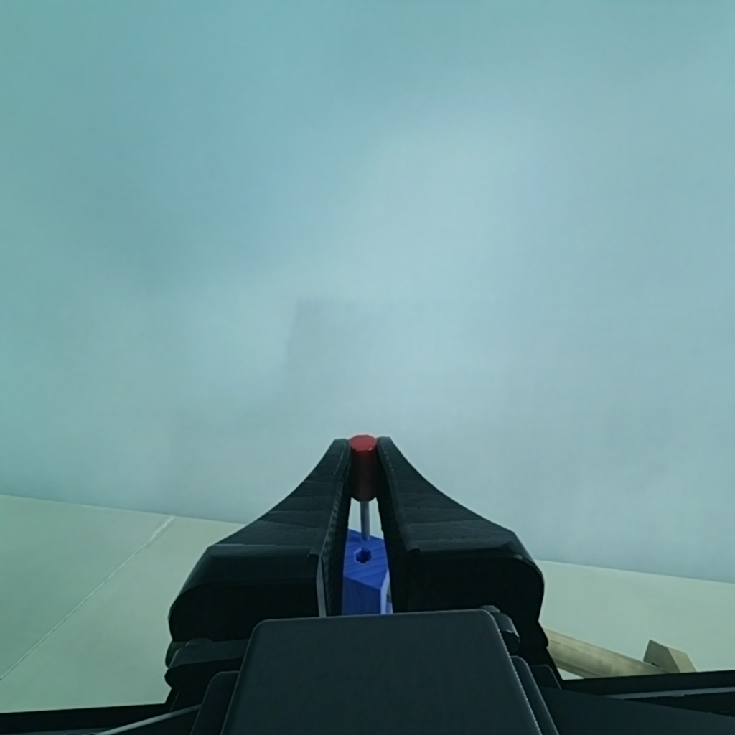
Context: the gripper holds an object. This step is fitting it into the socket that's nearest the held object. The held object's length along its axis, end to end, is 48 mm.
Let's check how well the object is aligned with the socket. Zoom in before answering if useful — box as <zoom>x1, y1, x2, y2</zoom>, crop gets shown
<zoom>320, 490, 450, 620</zoom>
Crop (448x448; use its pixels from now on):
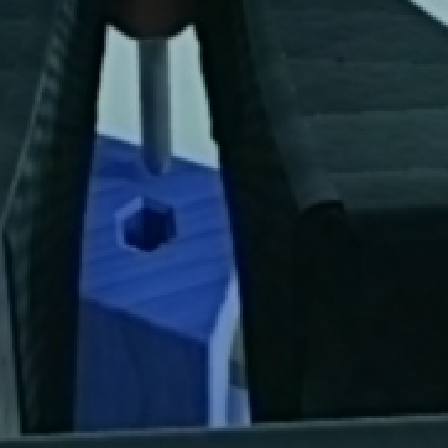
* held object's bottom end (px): [157, 170]
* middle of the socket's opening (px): [146, 224]
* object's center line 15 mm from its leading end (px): [153, 71]
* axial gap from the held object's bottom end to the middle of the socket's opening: 1.2 mm
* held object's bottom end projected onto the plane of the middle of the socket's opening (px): [157, 178]
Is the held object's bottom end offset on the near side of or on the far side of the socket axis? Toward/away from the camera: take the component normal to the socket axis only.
far side
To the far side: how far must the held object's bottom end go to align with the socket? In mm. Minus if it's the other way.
-6.5
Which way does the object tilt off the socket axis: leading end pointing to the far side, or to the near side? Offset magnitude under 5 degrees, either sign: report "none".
none
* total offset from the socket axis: 6.7 mm
